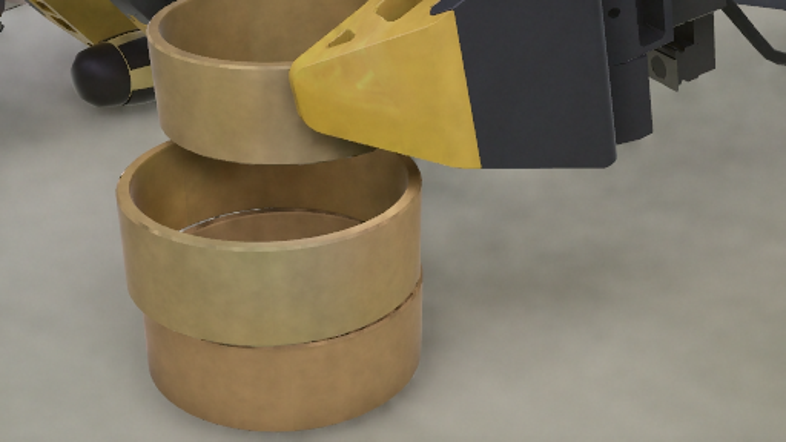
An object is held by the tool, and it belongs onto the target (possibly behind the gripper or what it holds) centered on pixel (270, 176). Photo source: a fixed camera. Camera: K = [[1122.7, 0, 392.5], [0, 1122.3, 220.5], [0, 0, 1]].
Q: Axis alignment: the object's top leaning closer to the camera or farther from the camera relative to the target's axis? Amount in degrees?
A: 1° closer
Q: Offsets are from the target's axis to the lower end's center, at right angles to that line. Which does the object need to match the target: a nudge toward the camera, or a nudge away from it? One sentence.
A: It needs a nudge toward the camera.
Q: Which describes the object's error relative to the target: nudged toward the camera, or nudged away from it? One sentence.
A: It's nudged away from the camera.
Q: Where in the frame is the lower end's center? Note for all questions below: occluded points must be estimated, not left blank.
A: (298, 106)
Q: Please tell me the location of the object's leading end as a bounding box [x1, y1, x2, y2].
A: [159, 58, 435, 166]
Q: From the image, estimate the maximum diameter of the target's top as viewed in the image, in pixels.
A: 306
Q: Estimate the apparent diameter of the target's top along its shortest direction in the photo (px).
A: 129
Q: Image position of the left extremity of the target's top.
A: (115, 181)
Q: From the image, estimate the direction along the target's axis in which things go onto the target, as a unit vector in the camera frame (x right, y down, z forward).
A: [-0.01, 0.89, 0.46]
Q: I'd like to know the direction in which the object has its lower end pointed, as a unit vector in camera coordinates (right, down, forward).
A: [0.03, 0.88, 0.48]
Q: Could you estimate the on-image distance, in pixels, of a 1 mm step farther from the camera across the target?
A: 1.9
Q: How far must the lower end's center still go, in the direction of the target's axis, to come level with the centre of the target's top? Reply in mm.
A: 4.5 mm
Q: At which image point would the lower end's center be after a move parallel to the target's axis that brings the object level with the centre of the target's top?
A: (299, 123)
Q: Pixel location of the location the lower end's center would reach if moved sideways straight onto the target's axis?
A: (269, 157)
